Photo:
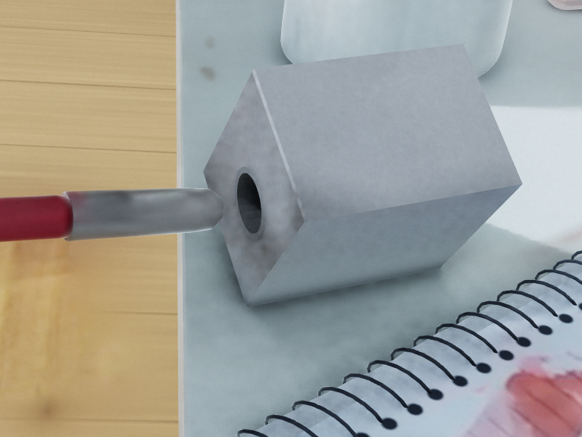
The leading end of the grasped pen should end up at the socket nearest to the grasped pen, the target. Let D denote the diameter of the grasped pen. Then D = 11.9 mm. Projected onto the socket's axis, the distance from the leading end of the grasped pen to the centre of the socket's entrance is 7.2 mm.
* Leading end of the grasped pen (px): [222, 208]
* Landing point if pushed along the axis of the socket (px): [248, 204]

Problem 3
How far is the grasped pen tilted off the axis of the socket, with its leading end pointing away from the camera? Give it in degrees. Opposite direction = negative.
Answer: 5

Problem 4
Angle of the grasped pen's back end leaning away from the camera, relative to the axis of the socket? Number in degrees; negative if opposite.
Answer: -5
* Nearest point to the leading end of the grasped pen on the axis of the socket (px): [222, 207]
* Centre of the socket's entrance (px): [249, 203]
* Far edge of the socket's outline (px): [238, 205]
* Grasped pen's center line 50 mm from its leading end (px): [27, 218]
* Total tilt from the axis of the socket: 7 degrees
